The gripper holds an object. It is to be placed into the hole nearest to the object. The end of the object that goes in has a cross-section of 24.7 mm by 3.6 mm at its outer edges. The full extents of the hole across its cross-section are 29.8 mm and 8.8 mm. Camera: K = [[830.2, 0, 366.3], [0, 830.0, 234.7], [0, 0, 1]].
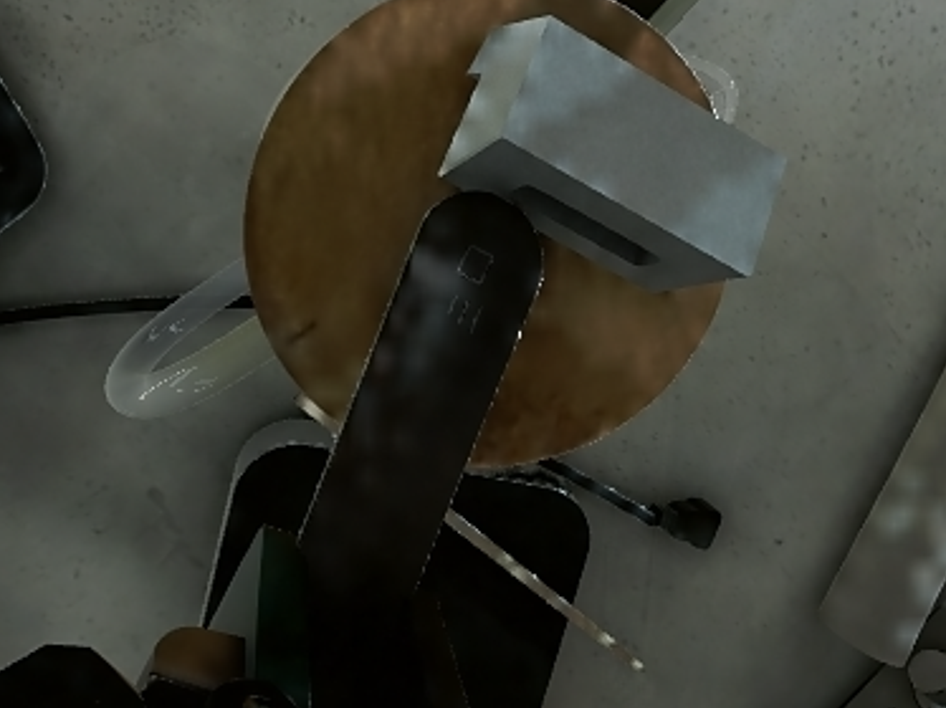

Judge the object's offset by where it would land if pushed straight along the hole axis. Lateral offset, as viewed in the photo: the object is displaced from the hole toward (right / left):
Left
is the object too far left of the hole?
yes
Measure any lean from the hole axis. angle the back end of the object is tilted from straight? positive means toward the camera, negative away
+3°
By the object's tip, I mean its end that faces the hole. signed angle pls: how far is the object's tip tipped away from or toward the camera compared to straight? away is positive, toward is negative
+3°
